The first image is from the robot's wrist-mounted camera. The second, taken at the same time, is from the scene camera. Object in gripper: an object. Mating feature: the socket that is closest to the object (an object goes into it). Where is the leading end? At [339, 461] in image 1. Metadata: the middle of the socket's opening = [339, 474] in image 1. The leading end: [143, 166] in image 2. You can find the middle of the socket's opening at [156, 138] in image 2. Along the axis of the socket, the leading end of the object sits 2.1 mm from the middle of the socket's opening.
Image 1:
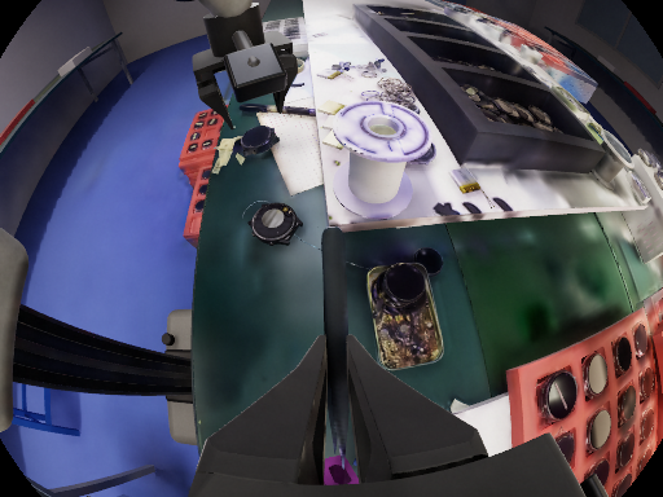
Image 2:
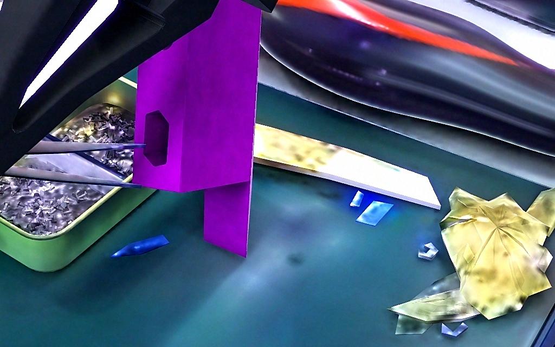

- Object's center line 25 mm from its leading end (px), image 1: [338, 437]
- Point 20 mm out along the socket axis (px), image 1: [339, 453]
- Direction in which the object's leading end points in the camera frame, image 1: [0.03, 0.99, 0.17]
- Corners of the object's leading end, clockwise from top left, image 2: [143, 145], [146, 145], [142, 187], [140, 187]
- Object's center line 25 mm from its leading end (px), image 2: [99, 163]
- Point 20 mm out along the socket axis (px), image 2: [118, 142]
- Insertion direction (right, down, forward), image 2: [0.50, -0.09, 0.86]
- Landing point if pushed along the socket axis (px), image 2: [147, 165]
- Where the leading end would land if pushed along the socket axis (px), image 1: [339, 463]
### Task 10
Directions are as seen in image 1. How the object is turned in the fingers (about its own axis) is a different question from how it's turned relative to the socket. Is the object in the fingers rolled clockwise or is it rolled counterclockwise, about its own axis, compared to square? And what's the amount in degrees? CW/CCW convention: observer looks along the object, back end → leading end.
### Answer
Counterclockwise, 21 degrees
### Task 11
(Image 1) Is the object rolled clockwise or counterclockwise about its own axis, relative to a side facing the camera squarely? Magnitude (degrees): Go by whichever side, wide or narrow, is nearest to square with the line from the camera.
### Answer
Counterclockwise, 22 degrees
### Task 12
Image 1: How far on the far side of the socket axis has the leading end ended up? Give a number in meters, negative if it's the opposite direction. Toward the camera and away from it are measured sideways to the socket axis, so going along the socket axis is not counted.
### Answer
0.010
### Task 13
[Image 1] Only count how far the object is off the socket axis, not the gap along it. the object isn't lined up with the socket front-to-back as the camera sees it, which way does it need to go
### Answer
forward, toward the camera
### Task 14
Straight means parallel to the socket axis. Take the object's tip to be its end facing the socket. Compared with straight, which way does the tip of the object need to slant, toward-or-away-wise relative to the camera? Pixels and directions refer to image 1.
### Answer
Toward the camera
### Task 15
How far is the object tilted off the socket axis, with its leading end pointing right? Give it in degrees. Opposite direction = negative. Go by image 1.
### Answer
1
